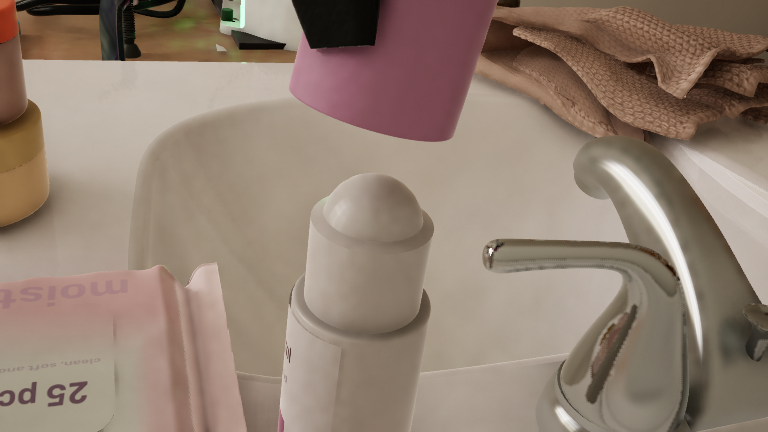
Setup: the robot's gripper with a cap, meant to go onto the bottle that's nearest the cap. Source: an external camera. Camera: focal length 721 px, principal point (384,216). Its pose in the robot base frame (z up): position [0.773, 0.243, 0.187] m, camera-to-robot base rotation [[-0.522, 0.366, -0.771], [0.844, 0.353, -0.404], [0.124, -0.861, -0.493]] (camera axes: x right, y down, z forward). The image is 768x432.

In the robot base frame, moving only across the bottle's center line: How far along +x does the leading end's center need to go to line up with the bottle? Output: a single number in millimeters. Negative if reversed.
-7.9

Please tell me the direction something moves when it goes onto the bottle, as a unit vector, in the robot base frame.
[0.00, 0.00, -1.00]

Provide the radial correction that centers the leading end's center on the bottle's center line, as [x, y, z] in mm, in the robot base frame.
[-7.9, -0.4, 0.0]

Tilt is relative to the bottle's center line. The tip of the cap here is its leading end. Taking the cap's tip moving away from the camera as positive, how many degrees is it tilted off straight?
-9°

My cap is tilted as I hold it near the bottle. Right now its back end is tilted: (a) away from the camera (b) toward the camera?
a

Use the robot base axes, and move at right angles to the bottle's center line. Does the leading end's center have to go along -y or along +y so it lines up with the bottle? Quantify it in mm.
-y, 0.4 mm

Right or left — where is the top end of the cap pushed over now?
It is pushed over to the right.

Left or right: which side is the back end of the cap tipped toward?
Right

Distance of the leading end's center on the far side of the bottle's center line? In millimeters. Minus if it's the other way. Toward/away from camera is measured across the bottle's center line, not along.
-7.1

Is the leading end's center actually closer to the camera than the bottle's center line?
Yes

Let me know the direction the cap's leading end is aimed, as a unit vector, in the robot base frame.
[0.21, -0.06, -0.98]

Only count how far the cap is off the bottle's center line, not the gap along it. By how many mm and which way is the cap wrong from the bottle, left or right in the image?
3.5 mm left

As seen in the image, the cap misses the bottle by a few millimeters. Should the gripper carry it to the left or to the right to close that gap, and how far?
To the right, 3.5 mm

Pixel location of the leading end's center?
(371,110)

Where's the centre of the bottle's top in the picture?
(378,179)

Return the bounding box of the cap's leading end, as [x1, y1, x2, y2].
[288, 81, 453, 142]

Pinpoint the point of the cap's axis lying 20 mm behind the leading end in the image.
(398,18)

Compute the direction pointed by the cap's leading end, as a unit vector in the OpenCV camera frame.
[-0.28, 0.90, 0.34]

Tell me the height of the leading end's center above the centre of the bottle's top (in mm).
19.8 mm

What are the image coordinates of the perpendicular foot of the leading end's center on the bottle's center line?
(389,100)

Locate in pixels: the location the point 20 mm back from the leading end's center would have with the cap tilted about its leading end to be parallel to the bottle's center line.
(383,17)

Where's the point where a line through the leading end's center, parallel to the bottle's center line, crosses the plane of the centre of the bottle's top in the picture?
(361,191)
